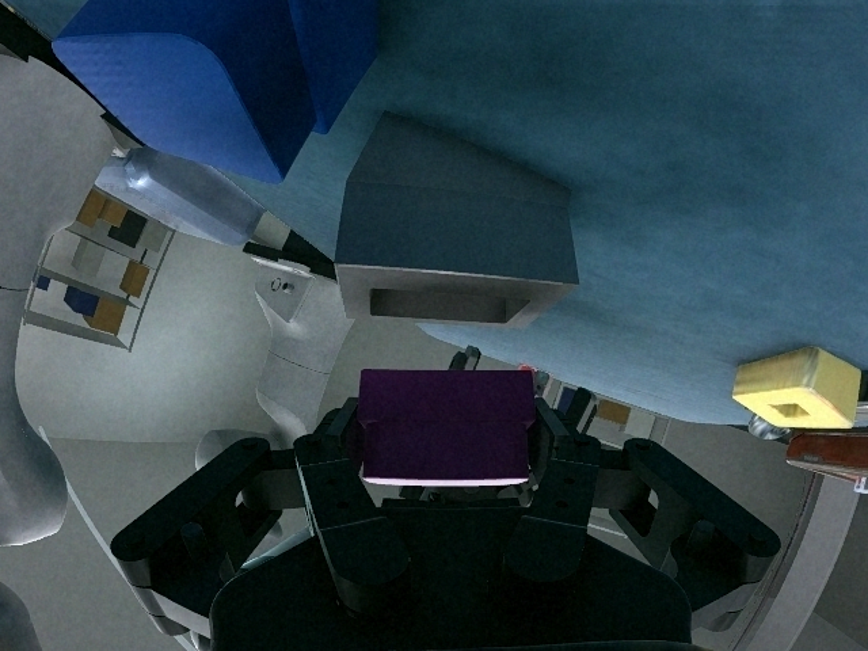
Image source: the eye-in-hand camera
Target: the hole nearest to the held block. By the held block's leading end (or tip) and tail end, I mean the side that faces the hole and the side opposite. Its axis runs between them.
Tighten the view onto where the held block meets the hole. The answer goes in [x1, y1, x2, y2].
[350, 210, 640, 500]
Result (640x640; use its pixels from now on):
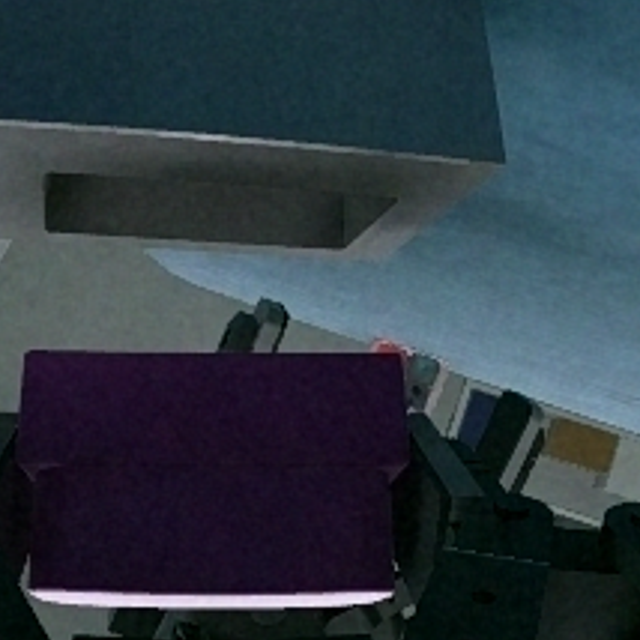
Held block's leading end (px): (212, 383)
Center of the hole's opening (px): (212, 215)
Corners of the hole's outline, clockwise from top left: (43, 171), (401, 198), (343, 250), (43, 232)
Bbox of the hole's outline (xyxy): [43, 171, 401, 250]
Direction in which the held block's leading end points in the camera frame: [0.01, -0.88, 0.48]
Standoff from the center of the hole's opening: 32 mm
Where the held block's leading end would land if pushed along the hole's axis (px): (212, 212)

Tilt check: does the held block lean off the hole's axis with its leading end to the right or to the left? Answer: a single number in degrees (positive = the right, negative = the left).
0

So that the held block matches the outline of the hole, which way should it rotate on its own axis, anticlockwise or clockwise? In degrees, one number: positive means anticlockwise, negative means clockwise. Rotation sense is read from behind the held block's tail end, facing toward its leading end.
-10

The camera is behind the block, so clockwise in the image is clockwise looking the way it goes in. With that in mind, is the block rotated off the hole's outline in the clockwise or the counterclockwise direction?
It's rotated off in the counterclockwise direction.

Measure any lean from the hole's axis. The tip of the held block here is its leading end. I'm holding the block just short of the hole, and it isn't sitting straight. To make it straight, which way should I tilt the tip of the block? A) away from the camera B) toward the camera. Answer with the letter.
B
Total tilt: 11°
